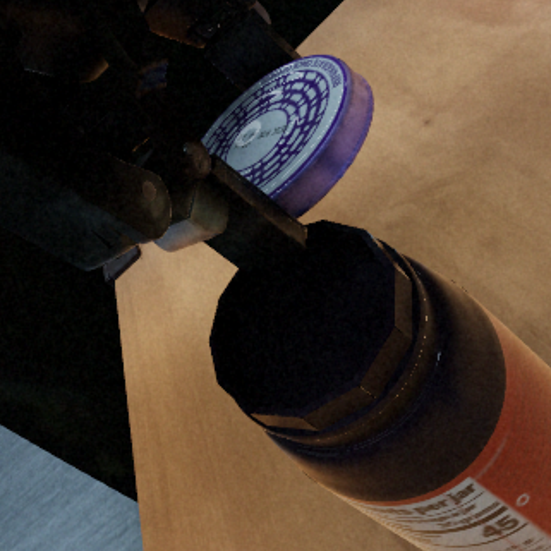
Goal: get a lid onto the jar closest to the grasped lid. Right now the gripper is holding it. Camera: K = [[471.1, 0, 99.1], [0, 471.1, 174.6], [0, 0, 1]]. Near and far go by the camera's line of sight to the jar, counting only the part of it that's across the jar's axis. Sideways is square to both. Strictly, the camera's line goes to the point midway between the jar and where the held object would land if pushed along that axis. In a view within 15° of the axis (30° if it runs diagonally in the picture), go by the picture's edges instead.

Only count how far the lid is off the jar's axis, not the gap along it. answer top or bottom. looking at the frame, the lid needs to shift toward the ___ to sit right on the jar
bottom
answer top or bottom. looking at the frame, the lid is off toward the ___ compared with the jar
top
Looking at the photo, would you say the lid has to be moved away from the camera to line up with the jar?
No
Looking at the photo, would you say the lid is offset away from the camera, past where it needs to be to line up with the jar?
Yes
